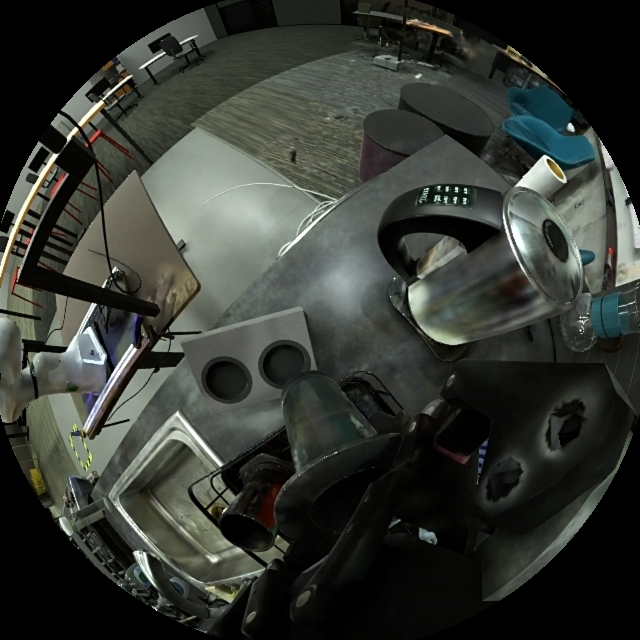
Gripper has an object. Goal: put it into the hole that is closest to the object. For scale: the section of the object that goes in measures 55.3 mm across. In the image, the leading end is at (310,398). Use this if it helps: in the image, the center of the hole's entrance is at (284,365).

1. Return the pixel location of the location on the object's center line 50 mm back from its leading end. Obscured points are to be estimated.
(324,428)
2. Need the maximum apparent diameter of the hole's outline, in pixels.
44 px
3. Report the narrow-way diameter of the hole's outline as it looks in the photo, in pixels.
41 px
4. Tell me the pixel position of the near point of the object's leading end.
(301,371)
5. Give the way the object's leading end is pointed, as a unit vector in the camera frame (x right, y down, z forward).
[-0.23, -0.12, 0.97]
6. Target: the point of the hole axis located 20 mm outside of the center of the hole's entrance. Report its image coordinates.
(286,372)
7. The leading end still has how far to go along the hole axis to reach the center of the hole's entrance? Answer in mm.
Hard to tell from this far: probably 69 to 99 mm. A closer look would help.
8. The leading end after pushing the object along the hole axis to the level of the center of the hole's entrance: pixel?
(295,361)
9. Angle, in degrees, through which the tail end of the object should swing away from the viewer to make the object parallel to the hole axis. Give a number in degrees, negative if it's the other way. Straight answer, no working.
+6
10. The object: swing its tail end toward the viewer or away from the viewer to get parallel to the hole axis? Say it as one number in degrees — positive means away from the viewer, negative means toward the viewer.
+6
